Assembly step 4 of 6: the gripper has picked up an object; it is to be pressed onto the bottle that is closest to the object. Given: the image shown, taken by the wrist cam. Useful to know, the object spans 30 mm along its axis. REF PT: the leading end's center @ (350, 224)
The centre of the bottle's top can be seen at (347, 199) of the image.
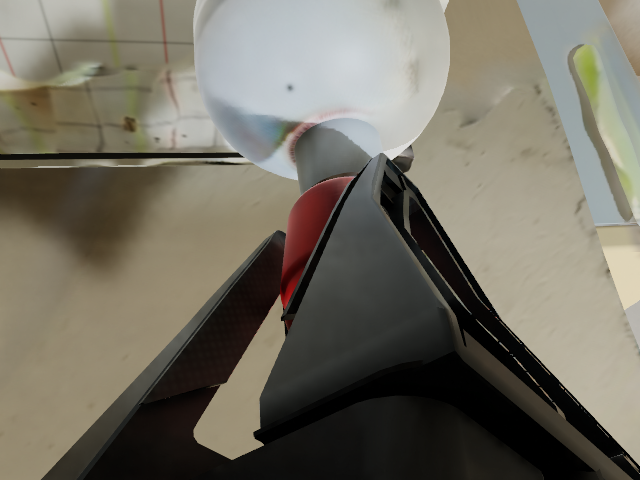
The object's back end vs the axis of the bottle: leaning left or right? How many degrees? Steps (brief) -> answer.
Leading end at (350, 224)
10 mm back along its center line: (351, 255)
If it were straight, that would be at (357, 264)
The difference has a component of 5.0 px left
At about 4.7 px/mm, that's 5.0 / 4.7 = 1.1 mm
Its back end leans asin(1.1 / 10) = 6° that way, so its leading end points right
Answer: Left, 6°
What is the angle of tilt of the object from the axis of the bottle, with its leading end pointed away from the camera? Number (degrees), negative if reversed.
20
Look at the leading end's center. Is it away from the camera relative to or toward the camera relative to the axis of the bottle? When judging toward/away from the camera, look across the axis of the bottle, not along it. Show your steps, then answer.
Leading end at (350, 224), bottle at (347, 199)
Gap along the axis ≈ 11.2 mm
Pushed straight on, it lands at (342, 183)
Its miss has a component of 16.6 px toward the camera
Scale that way ≈ 2.3 px/mm
Offset = 16.6 / 2.3 = 7.2 mm
Answer: Toward
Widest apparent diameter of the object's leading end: 125 px
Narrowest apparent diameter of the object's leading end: 95 px
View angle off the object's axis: 40°
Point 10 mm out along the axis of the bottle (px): (353, 234)
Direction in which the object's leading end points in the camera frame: [0.03, -0.67, 0.74]
